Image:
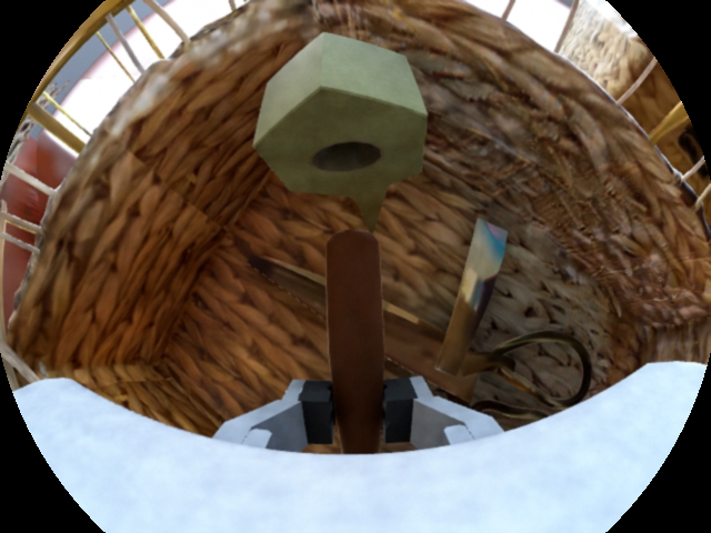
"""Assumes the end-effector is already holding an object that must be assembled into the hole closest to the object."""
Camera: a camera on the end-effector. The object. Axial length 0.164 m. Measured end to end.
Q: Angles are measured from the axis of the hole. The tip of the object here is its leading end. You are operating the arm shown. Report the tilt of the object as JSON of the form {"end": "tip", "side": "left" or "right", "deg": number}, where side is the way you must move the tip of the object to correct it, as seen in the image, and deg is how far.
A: {"end": "tip", "side": "left", "deg": 2}
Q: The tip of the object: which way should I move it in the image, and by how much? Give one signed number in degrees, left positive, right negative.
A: 2°
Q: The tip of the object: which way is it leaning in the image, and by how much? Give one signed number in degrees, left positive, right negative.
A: -2°
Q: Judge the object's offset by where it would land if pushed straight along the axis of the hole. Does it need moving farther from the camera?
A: No.
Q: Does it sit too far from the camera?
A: Yes.
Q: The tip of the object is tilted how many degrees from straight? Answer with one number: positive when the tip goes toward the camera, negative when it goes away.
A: +15°
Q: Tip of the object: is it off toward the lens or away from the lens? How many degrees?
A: Toward the lens, 15°
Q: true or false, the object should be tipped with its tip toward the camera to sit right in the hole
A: false
